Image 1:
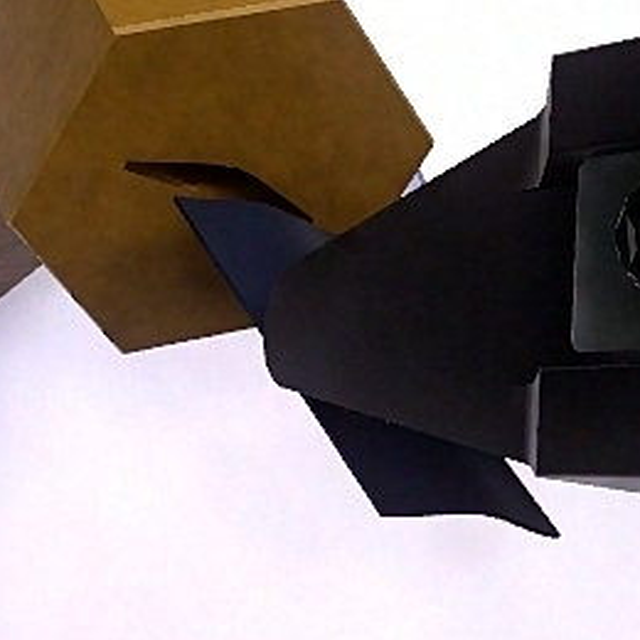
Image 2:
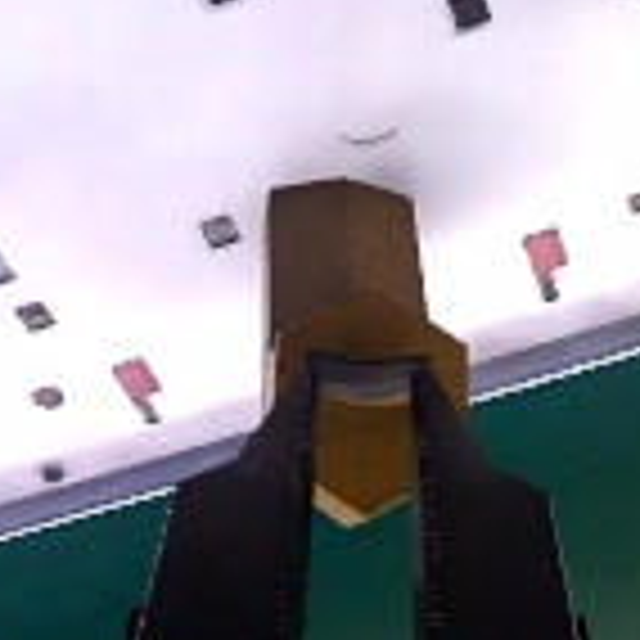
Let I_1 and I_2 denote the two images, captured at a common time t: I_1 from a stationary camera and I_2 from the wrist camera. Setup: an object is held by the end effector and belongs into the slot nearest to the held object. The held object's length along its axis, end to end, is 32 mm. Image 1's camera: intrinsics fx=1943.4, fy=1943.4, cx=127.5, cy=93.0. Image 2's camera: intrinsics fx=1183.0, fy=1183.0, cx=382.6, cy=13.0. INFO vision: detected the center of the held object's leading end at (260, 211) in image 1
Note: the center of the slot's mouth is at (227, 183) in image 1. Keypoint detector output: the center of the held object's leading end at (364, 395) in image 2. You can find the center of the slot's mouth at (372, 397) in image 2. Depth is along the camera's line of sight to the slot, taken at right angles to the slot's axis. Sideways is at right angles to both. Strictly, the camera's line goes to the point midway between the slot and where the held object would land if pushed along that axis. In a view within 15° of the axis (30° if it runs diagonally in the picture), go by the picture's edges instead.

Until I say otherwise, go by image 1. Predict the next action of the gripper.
Tilt the object's rear end 3° to the left and 5° toward the viewer, pivoting on its leading end. Shift the object 1.1 mm to the left and 1.1 mm toward the viewer. Then guide it straight in.
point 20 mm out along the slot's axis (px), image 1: (326, 353)
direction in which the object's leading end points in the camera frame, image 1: [-0.36, -0.54, 0.76]
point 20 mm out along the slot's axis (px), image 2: (391, 377)
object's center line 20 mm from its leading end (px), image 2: (366, 373)
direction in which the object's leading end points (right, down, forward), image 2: [-0.03, 0.43, 0.90]
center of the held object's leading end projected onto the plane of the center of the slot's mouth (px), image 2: (361, 398)
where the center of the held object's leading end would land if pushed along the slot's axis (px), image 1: (246, 186)
